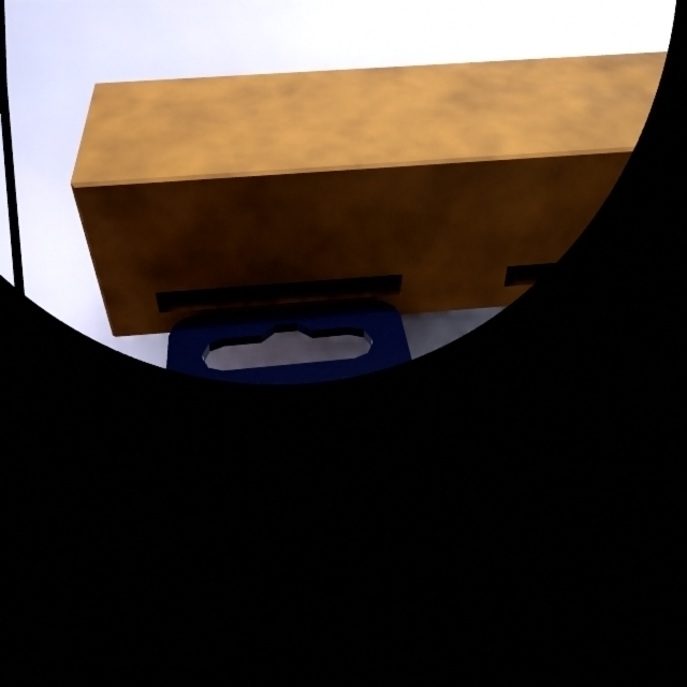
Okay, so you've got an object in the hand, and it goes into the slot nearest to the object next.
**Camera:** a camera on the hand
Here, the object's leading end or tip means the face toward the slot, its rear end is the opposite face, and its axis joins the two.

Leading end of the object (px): (284, 311)
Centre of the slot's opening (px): (280, 293)
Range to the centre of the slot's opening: 14.6 cm
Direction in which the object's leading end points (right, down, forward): [-0.11, -0.67, 0.73]
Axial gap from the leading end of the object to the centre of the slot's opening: 0.9 mm
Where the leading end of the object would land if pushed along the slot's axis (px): (284, 308)

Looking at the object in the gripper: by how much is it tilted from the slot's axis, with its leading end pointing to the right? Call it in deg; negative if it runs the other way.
-0.2

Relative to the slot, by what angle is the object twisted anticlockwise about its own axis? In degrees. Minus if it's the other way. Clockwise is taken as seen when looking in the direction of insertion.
0.7

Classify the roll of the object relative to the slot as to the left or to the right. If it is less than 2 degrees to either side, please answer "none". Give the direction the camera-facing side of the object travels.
none

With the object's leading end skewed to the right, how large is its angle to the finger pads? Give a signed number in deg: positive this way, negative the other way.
-1.5

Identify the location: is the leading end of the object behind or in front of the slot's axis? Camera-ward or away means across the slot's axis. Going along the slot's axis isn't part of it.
Behind

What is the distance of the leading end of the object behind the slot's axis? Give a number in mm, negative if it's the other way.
3.5

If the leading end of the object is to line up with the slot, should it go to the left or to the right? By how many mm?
0.4 mm left
